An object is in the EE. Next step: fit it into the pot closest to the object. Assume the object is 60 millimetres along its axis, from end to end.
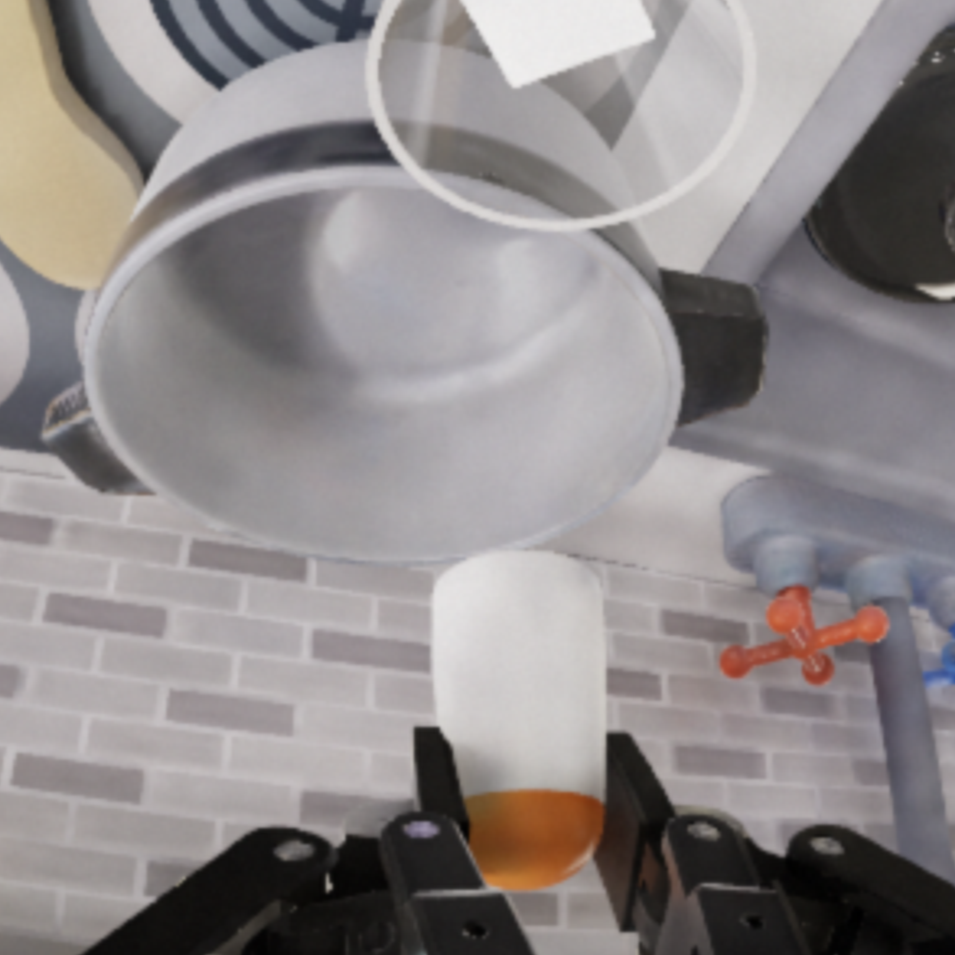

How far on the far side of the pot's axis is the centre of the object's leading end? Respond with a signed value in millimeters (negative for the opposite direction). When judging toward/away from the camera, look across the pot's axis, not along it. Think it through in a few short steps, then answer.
Leading end at (516, 590), pot at (380, 419)
Gap along the axis ≈ 31.7 mm
Pushed straight in, it lands at (511, 462)
Its miss has a component of 42.9 px away from the camera
Scale that way ≈ 2.85 px/mm
Offset = 42.9 / 2.85 = 15.1 mm
Final answer: 15.1
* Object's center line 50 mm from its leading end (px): (523, 834)
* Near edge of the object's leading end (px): (522, 546)
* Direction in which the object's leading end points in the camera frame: [0.03, -0.88, 0.47]
